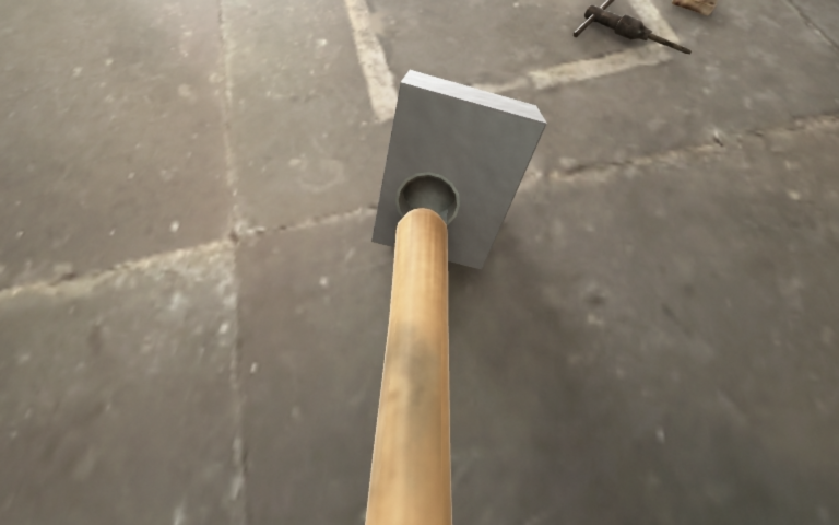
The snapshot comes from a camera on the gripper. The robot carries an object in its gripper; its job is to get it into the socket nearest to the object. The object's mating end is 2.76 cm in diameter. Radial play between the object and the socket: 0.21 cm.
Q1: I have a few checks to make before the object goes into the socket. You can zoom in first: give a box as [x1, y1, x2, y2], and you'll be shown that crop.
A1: [310, 130, 560, 380]
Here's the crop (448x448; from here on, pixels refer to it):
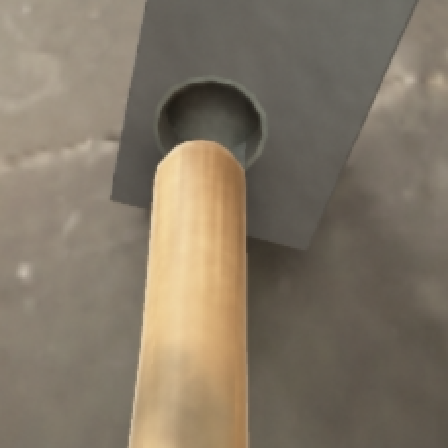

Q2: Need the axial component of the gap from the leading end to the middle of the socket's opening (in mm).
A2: 4

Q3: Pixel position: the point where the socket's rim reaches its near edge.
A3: (219, 81)

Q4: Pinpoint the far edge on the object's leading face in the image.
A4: (193, 193)

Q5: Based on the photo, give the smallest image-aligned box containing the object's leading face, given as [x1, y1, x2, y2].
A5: [162, 137, 236, 194]

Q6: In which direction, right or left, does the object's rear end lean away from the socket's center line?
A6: Right

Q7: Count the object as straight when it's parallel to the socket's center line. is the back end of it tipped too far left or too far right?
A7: right

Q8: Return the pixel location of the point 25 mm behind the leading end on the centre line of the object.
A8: (200, 225)

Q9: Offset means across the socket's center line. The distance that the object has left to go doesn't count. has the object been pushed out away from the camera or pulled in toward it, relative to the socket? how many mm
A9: pushed out away from the camera, 11 mm

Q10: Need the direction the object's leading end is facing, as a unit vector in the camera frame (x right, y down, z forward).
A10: [0.00, -0.74, 0.67]

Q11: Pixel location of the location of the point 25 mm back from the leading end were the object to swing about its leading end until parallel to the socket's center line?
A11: (190, 212)

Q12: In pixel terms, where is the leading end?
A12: (199, 167)

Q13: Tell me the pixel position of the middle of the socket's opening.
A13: (209, 130)

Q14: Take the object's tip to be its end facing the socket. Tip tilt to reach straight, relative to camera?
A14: 10° away from the camera.

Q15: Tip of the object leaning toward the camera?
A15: Yes
